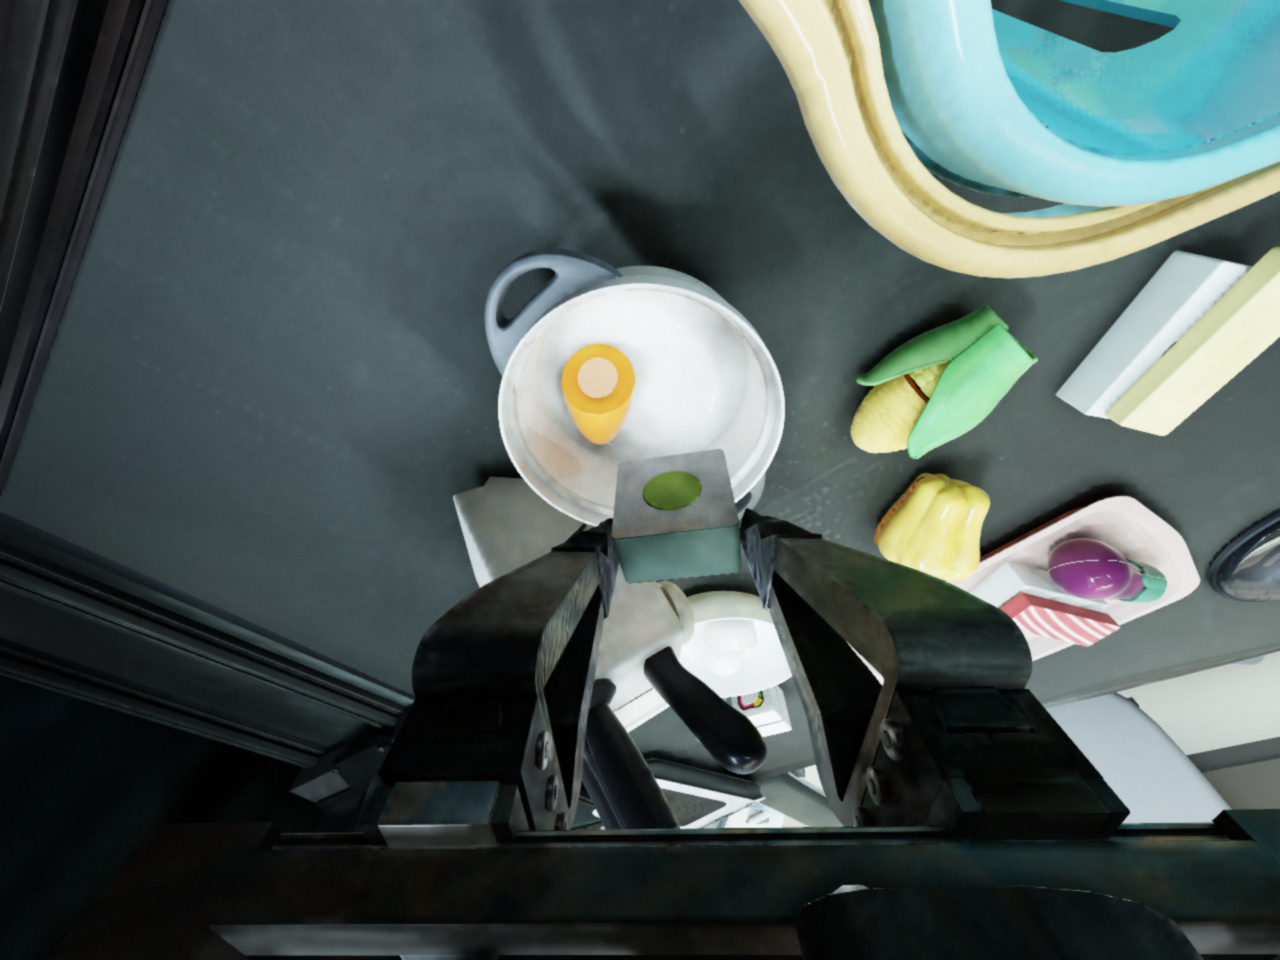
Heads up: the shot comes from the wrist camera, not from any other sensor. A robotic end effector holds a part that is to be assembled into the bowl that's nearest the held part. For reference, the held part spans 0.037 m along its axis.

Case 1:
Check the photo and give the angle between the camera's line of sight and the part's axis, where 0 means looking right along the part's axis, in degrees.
39°

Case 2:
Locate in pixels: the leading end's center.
x=673, y=478

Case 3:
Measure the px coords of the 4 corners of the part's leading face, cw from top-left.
x=618, y=462, x=723, y=447, x=726, y=493, x=629, y=505

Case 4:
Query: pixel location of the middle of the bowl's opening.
x=641, y=432

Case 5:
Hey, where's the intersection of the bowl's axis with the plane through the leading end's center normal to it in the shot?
x=640, y=476

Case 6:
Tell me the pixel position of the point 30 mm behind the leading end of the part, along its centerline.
x=677, y=539

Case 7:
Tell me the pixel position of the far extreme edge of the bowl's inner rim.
x=646, y=530

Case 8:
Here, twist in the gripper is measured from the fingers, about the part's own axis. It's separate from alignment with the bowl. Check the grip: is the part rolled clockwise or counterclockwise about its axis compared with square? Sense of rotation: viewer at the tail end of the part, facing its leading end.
Counterclockwise

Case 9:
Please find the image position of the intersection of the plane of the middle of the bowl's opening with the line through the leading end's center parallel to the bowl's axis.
x=670, y=434

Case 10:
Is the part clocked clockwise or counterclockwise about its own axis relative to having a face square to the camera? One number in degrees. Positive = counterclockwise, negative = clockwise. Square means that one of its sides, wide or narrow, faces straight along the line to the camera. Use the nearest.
5

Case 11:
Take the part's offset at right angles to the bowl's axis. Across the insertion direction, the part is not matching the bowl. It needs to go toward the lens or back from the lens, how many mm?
Toward the lens, 1.3 mm.

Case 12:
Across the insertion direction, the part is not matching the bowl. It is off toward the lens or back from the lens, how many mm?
Back from the lens, 1.3 mm.

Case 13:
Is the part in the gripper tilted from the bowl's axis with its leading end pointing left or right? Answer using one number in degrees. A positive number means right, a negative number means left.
0

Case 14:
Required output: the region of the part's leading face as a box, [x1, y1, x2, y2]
[618, 447, 726, 505]

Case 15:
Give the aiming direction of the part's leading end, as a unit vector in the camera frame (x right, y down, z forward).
[0.02, -0.63, 0.78]
